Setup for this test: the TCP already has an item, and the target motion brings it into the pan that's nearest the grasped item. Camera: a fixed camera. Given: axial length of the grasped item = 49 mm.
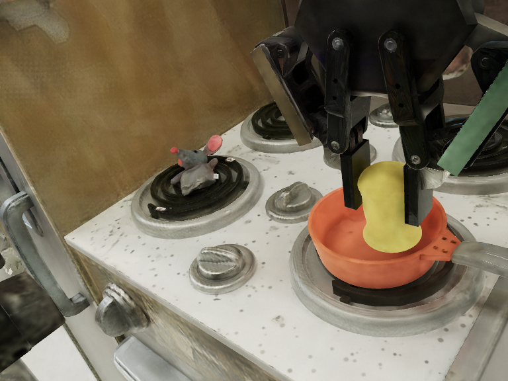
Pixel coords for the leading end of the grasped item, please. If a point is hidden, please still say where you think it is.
(391, 232)

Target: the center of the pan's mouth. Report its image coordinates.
(374, 217)

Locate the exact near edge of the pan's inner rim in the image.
(375, 260)

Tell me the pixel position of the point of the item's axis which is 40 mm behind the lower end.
(387, 180)

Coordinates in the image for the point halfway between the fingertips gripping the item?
(387, 209)

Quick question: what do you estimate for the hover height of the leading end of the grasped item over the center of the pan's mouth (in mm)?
6.4 mm

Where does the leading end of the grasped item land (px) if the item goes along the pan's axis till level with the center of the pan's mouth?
(392, 240)

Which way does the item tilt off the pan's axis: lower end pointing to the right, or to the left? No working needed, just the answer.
right

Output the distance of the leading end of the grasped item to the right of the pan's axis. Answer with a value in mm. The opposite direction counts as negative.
+10.3

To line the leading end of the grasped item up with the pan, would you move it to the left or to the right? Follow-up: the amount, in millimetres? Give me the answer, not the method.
left, 10.3 mm

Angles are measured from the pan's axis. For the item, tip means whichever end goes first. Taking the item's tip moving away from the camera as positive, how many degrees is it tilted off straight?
4°

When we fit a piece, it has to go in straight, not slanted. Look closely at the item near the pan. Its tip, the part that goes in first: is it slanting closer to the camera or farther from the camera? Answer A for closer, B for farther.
B

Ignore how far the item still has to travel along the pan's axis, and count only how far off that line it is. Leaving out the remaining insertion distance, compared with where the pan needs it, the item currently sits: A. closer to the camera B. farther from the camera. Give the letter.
A

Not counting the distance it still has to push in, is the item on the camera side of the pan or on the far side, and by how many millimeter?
On the camera side, 24.2 mm.

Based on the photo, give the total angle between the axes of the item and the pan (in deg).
5°
